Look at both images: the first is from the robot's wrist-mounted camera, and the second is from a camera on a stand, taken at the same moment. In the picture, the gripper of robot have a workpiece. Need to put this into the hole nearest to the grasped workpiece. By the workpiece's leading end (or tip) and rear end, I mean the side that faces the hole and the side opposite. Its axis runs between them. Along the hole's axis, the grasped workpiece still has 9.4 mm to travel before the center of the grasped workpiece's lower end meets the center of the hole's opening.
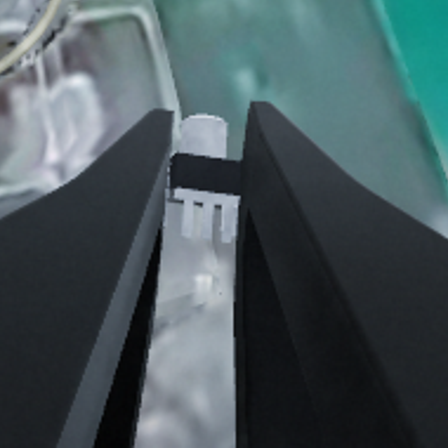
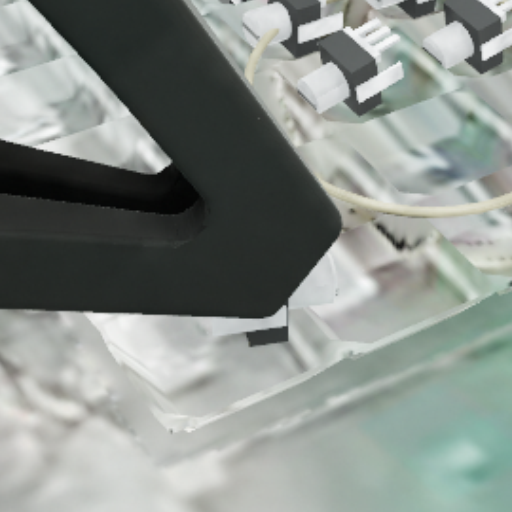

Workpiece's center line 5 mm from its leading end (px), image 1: (201, 181)
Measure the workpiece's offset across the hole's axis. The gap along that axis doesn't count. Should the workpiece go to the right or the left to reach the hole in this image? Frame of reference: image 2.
The left
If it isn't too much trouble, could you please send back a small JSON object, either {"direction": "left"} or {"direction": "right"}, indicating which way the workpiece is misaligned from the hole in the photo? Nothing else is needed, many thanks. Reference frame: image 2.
{"direction": "right"}
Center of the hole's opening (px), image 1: (141, 226)
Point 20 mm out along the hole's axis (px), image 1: (177, 200)
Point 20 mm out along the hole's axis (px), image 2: (217, 227)
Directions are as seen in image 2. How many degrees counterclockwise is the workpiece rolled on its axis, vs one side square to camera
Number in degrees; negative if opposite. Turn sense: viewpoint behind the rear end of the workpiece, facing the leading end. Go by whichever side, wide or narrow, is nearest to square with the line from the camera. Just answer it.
10
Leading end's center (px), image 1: (191, 188)
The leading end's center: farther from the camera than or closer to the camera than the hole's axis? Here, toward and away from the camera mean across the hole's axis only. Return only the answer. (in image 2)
Closer
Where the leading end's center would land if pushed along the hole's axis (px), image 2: (260, 364)
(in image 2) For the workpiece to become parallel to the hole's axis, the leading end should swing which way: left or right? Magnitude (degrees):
Left, 1°
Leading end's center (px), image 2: (261, 314)
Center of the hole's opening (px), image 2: (221, 342)
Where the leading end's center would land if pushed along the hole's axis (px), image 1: (173, 200)
